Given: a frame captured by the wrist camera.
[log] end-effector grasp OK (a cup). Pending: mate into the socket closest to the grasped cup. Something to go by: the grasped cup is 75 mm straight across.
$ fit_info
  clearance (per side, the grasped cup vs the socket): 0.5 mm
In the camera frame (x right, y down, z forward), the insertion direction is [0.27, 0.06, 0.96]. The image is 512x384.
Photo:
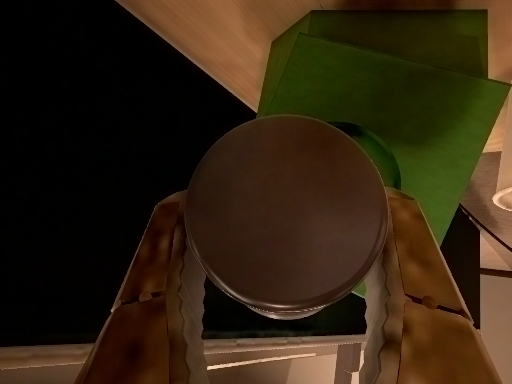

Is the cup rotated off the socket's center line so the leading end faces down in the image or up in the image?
Down
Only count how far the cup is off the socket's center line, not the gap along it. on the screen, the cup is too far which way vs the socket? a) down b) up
a
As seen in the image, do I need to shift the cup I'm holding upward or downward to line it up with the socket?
upward
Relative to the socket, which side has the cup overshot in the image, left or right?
Left
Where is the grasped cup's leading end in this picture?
(283, 248)
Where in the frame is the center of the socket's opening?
(331, 183)
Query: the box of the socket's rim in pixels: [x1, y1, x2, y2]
[270, 121, 400, 247]
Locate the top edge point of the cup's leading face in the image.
(283, 185)
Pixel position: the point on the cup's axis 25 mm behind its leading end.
(283, 242)
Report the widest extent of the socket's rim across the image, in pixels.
131
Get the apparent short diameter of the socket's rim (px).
126
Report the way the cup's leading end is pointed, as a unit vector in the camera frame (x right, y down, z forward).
[0.09, 0.28, 0.95]
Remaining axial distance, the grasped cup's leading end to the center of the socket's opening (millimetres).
Can't tell exactly from nearly end-on: roughly 1 to 20 mm. A look from the side would help.
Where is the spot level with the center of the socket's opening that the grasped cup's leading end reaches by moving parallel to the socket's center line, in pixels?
(288, 245)
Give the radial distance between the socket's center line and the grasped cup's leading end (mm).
45.7
